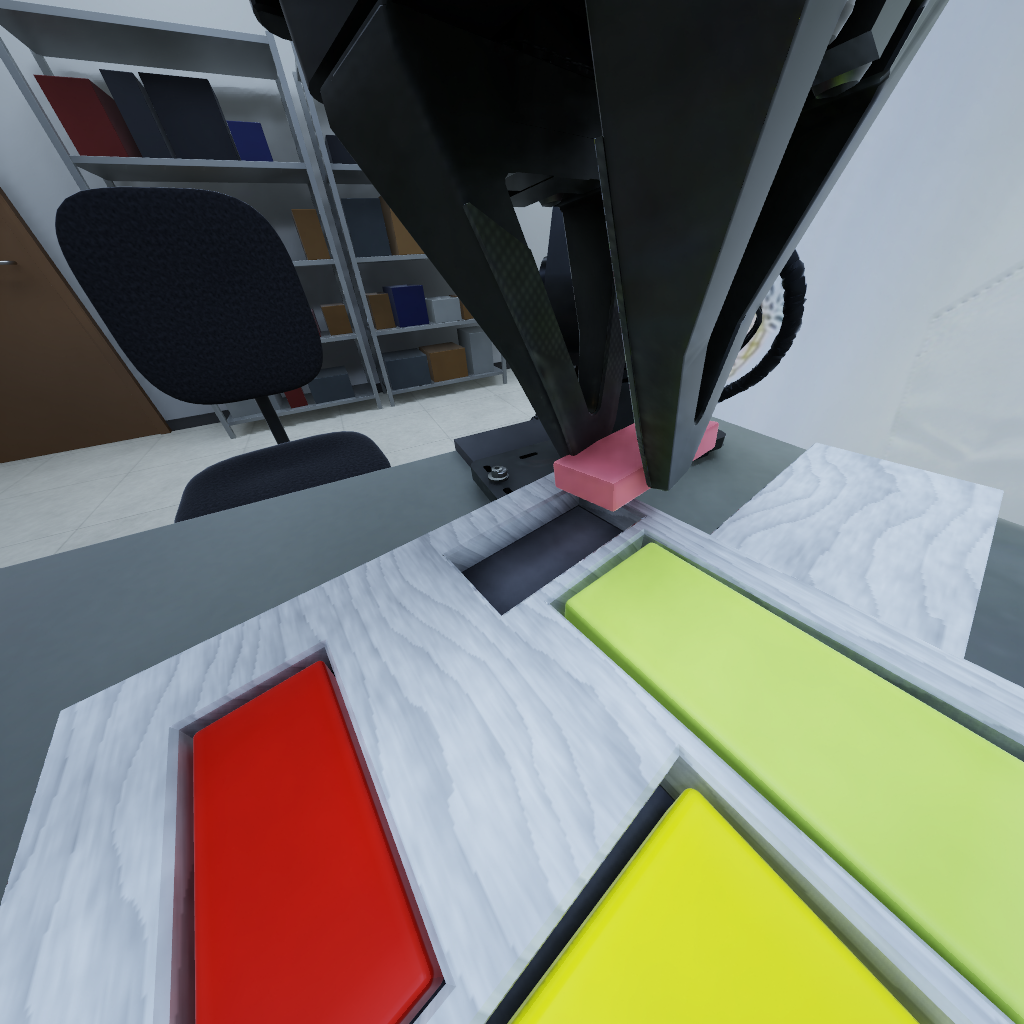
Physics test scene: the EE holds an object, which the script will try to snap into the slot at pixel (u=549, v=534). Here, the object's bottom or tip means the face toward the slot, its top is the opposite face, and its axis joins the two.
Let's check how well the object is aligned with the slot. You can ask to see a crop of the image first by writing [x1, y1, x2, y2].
[290, 320, 750, 780]
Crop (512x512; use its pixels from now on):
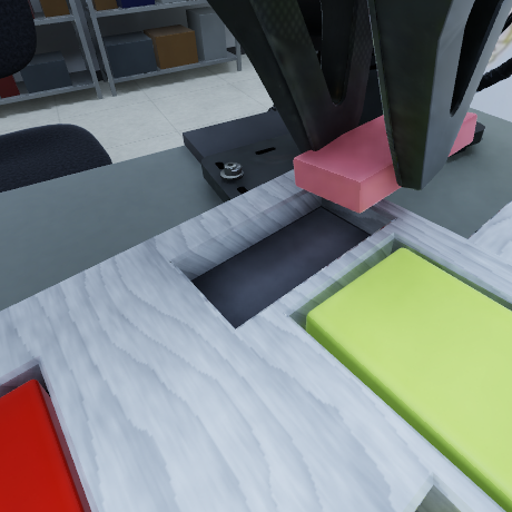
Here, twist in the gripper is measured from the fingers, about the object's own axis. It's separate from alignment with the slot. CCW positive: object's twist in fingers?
-10°
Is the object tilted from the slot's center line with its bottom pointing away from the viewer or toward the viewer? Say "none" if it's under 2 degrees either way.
toward
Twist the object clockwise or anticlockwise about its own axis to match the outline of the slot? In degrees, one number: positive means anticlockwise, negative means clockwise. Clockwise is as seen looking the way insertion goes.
1
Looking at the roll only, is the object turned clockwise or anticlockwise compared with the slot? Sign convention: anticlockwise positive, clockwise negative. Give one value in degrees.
-1
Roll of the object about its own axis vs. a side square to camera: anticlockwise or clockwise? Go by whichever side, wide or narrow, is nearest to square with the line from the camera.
clockwise
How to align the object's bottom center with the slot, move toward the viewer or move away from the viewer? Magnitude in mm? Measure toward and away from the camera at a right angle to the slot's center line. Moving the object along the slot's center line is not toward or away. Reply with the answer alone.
23.1 mm toward
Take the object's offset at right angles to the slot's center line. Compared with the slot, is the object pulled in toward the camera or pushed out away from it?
Pushed out
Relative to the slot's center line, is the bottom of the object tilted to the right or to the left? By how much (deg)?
6 degrees right
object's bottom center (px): (386, 164)
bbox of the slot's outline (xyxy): [171, 180, 395, 329]
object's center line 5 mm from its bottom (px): (387, 144)
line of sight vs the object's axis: 64 degrees
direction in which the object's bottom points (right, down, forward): [0.15, 0.84, 0.53]
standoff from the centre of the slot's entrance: 7.5 mm
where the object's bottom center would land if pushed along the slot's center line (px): (381, 190)
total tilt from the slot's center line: 7 degrees
